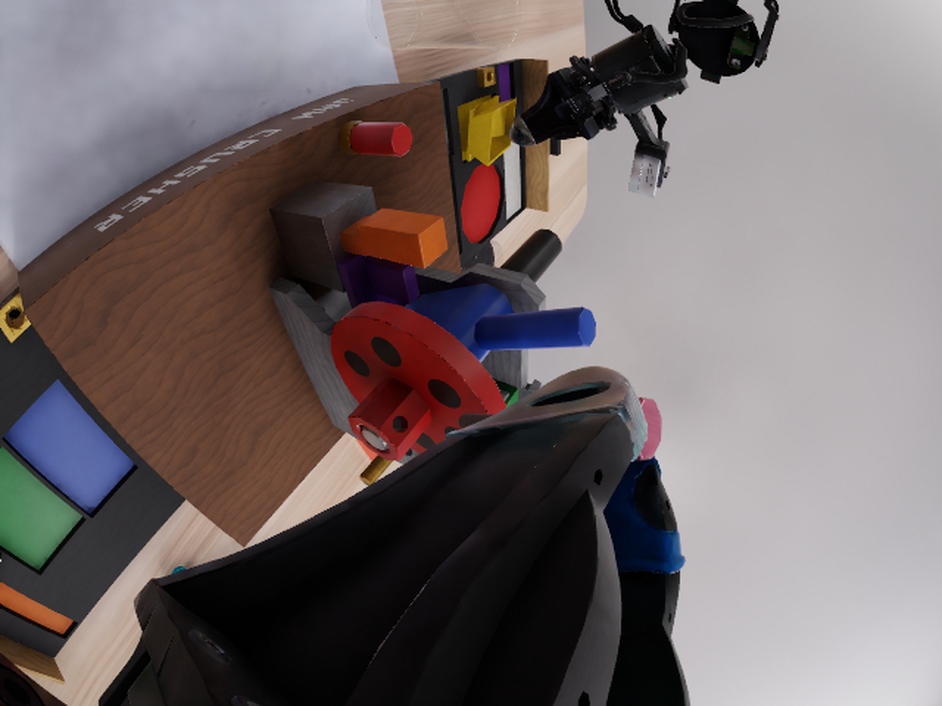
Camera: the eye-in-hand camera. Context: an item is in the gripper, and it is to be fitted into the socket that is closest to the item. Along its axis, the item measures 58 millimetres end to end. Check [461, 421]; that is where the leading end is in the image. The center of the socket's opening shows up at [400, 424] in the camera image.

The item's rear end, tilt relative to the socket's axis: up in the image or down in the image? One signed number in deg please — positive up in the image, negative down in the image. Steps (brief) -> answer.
Leading end at [461, 421]
50 mm back along its center line: [615, 428]
If it were straight, that would be at [614, 404]
The difference has a component of 23.3 px down in the image
At about 4.92 px/mm, that's 23.3 / 4.92 = 4.7 mm
Its rear end leans asin(4.7 / 50) = 5° that way, so its leading end points up in the image
So: -5
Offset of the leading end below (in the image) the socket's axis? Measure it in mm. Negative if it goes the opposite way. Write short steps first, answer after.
Leading end at [461, 421], socket at [400, 424]
Gap along the axis ≈ 29.3 mm
Pushed straight in, it lands at [408, 426]
Its miss has a component of 2.6 px down in the image
Scale that way ≈ 2.96 px/mm
Offset = 2.6 / 2.96 = 0.9 mm
So: 0.9
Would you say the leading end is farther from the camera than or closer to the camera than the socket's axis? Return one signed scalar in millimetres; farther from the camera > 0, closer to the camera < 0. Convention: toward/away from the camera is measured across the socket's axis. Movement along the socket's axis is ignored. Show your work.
Leading end at [461, 421], socket at [400, 424]
Gap along the axis ≈ 29.3 mm
Pushed straight in, it lands at [408, 426]
Its miss has a component of 8.1 px farther from the camera
Scale that way ≈ 2.55 px/mm
Offset = 8.1 / 2.55 = 3.2 mm
So: 3.2
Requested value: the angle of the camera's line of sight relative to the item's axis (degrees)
38
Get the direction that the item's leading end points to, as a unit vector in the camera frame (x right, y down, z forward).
[-0.63, 0.09, 0.77]
